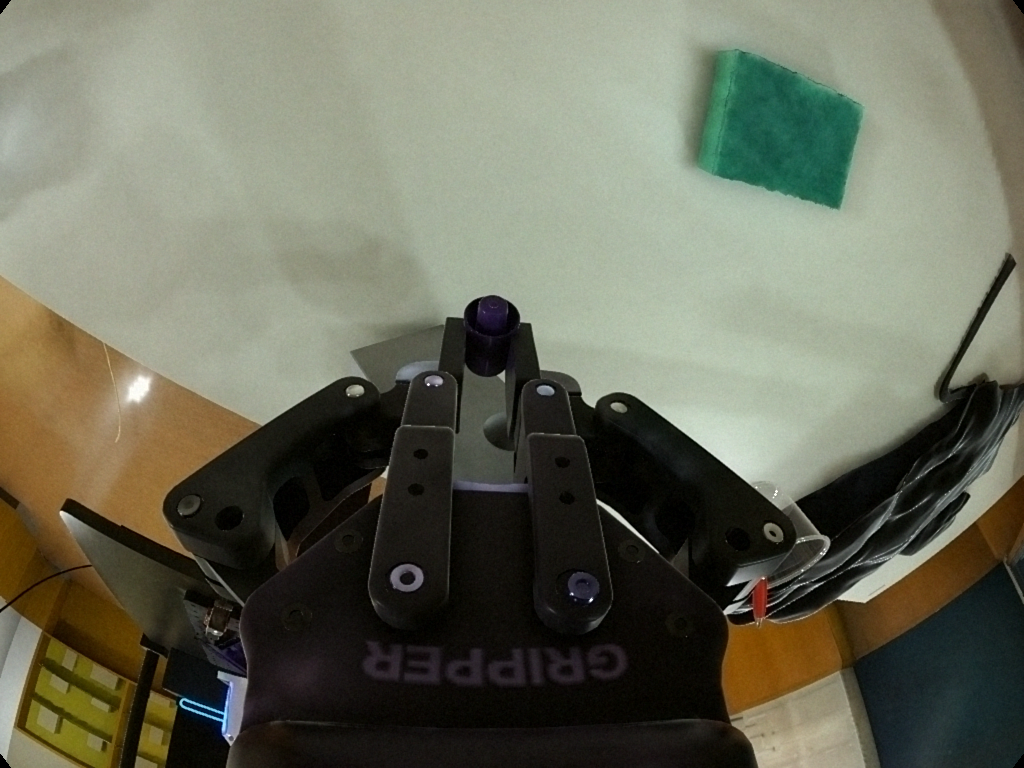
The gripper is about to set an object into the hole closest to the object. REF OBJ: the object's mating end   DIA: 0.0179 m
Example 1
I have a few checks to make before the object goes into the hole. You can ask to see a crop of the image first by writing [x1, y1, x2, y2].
[300, 240, 570, 510]
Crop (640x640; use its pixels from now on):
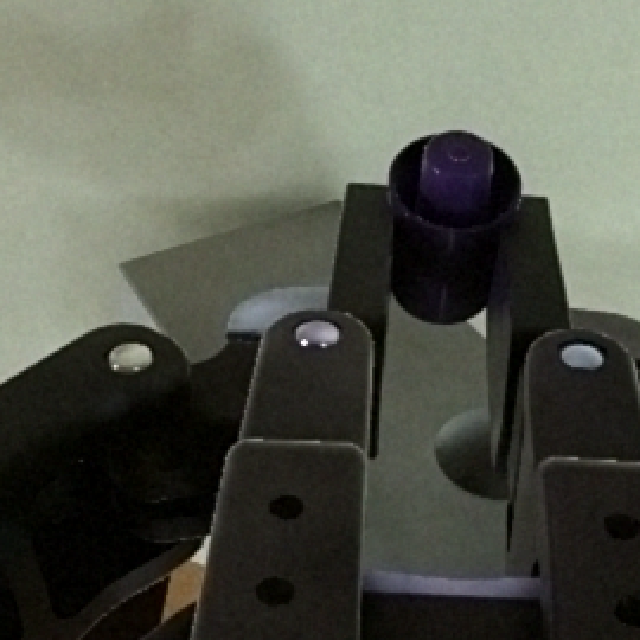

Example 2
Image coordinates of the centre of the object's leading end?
[441, 282]

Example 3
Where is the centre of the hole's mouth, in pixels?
[498, 452]

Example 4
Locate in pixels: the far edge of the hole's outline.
[503, 408]

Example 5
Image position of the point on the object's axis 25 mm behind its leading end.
[456, 173]

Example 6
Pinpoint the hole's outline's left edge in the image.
[434, 443]

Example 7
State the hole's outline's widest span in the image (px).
130 px

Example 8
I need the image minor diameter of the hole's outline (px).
91 px

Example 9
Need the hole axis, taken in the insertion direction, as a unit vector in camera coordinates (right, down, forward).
[-0.13, 0.77, 0.63]

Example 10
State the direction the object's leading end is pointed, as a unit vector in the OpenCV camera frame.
[-0.13, 0.55, 0.83]

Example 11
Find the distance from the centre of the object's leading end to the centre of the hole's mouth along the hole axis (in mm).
31.1 mm

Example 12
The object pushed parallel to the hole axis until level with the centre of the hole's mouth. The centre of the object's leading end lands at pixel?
[425, 427]

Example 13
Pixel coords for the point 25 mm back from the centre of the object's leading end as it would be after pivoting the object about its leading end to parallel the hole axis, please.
[458, 140]

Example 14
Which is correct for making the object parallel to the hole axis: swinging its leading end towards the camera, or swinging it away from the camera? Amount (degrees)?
towards, 17°

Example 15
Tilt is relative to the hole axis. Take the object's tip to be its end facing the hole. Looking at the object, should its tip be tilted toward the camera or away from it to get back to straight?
toward

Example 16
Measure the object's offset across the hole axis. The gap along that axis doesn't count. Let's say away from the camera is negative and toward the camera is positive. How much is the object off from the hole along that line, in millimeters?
-3.6 mm

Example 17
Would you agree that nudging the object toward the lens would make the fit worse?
No

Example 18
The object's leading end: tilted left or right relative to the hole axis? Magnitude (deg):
left, 1°

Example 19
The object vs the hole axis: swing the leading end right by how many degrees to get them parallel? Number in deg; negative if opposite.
+1
